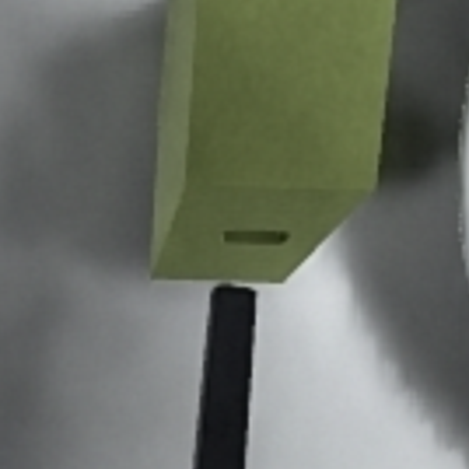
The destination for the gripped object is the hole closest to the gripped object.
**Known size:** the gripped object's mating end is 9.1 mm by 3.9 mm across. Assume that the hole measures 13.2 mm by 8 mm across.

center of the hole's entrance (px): x=255, y=237
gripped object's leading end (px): x=234, y=285
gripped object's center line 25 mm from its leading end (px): x=223, y=423
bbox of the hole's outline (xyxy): [219, 230, 291, 244]
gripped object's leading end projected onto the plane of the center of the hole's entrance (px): x=240, y=218
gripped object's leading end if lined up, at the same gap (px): x=249, y=300
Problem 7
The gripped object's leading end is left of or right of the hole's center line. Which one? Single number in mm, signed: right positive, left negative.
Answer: -3.1
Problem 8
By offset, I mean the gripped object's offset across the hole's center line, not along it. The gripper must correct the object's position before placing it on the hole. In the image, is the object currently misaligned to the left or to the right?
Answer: To the left
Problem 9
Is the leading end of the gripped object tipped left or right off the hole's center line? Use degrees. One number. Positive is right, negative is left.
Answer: 0
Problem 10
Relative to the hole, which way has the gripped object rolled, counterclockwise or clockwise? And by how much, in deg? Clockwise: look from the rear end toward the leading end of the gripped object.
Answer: Unclear from this view: probably between 26° clockwise and 7° counterclockwise. A closer look or another angle would help.
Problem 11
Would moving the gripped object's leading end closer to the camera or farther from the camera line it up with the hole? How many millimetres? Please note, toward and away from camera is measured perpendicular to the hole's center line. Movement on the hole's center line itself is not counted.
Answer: farther, 10.9 mm
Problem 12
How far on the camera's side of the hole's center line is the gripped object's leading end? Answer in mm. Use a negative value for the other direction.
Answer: 10.9
